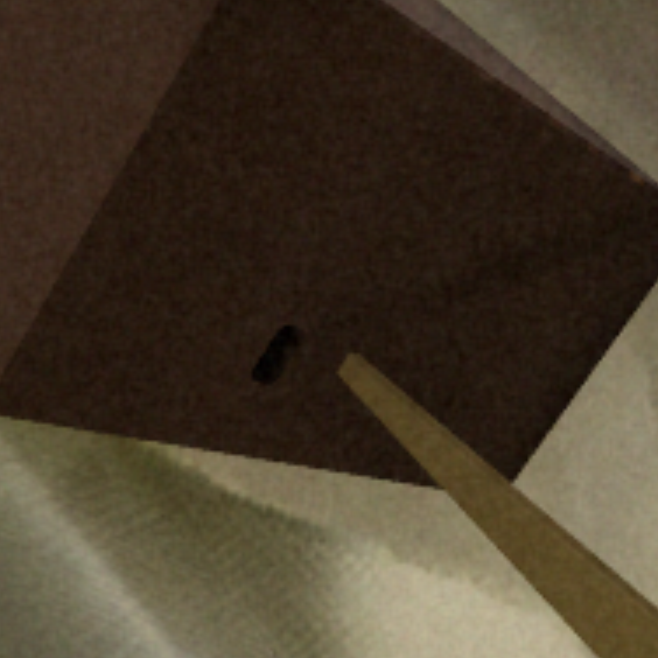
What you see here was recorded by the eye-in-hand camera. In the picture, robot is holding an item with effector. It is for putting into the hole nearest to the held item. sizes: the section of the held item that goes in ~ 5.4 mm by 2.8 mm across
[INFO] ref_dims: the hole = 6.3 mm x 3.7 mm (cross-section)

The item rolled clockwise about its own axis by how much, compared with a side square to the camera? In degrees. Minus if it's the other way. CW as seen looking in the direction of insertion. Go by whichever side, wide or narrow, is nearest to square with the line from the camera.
-19
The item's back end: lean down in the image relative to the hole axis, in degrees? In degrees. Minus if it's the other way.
0
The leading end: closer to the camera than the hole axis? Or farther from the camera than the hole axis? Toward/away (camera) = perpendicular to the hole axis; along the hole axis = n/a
farther
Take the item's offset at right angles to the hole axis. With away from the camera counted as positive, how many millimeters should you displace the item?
-3.0 mm
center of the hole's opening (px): x=278, y=355
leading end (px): x=348, y=364
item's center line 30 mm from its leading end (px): x=563, y=571
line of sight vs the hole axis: 54°
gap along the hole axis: 4.0 mm
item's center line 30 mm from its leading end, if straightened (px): x=563, y=567
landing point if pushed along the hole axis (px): x=321, y=338
